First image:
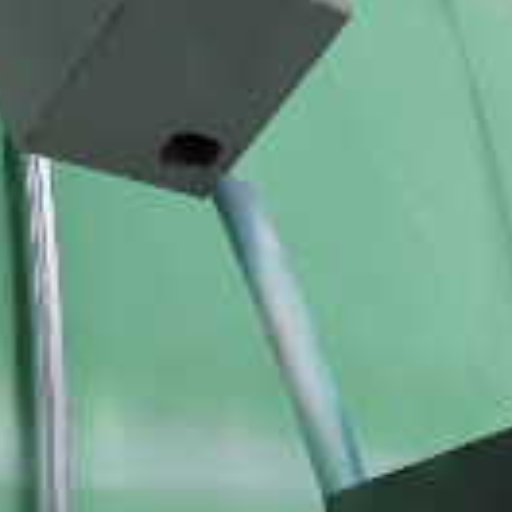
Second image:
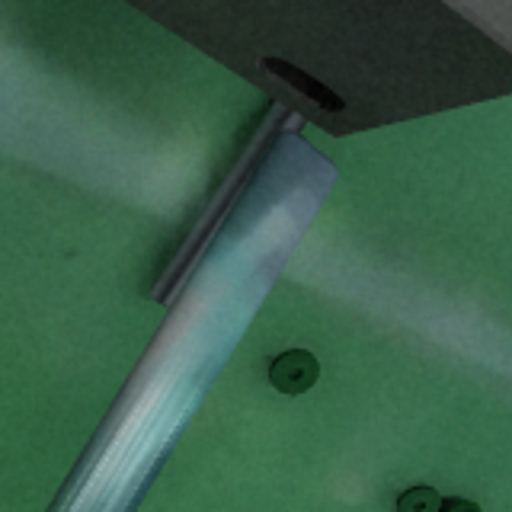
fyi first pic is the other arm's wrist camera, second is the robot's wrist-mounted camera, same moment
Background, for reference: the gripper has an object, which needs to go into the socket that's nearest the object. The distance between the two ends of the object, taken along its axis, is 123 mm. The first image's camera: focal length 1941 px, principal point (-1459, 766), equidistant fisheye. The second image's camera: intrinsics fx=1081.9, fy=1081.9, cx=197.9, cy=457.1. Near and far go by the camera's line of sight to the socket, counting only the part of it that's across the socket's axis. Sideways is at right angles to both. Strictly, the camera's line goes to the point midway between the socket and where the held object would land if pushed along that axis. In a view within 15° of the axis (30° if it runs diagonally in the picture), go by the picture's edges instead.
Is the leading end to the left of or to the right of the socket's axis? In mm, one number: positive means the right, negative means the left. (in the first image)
3
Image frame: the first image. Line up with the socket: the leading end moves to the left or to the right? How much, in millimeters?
Left, 3 mm
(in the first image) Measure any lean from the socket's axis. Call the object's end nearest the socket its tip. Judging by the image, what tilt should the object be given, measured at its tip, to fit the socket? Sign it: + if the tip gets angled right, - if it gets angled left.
-6.5°
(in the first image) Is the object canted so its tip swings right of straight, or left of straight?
Right
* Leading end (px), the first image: (231, 186)
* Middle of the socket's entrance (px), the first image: (190, 152)
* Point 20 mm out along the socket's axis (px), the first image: (254, 265)
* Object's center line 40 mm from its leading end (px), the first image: (325, 431)
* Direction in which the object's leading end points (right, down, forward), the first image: [0.14, -0.90, 0.41]
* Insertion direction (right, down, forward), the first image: [0.01, -0.89, 0.46]
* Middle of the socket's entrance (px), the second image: (300, 84)
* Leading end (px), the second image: (310, 149)
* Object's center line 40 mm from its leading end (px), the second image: (127, 450)
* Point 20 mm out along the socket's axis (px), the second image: (231, 245)
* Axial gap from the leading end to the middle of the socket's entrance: 6 mm
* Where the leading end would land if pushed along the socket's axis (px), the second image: (331, 100)
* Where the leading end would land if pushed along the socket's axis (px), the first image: (211, 152)
